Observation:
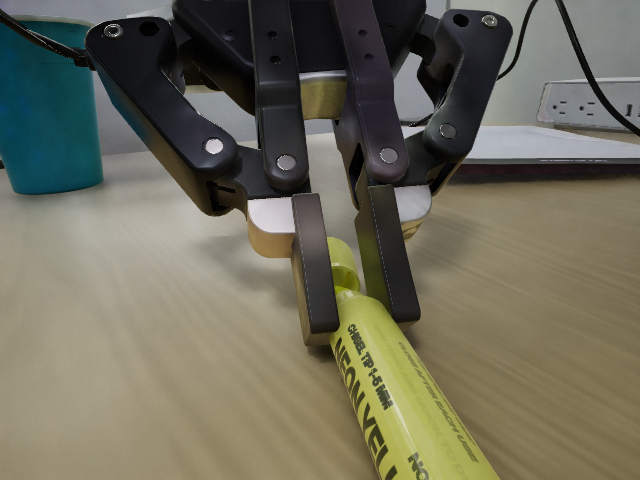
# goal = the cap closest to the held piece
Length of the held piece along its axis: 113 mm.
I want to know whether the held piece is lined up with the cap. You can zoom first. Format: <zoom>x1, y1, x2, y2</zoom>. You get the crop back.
<zoom>290, 240, 390, 340</zoom>
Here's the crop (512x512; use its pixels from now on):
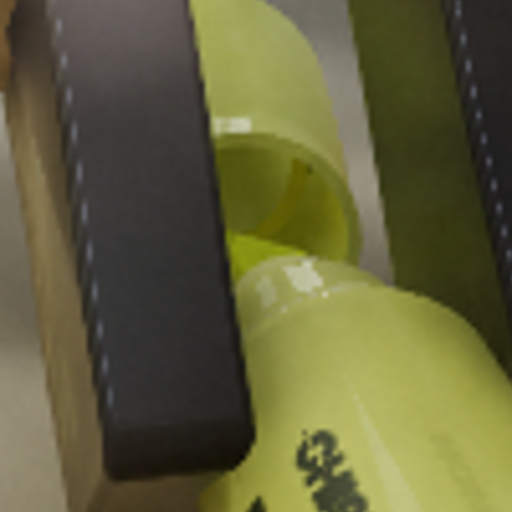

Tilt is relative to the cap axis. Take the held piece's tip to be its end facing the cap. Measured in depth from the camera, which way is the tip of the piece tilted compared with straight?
Toward the camera

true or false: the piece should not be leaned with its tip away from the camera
false

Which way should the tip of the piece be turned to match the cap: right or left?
Right

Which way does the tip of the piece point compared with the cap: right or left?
Left

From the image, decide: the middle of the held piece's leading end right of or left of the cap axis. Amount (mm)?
0.1 mm left

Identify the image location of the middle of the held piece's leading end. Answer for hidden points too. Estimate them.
(240, 253)

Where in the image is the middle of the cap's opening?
(239, 247)

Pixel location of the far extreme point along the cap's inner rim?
(272, 340)

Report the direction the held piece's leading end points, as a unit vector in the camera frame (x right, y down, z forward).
[-0.17, -0.32, 0.93]

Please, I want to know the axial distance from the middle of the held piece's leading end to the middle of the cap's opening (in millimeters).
1.0

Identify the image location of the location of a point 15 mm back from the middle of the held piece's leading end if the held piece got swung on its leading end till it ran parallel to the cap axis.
(281, 369)

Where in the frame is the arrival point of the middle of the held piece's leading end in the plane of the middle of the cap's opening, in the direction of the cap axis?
(238, 246)

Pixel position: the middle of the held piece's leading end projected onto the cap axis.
(242, 254)
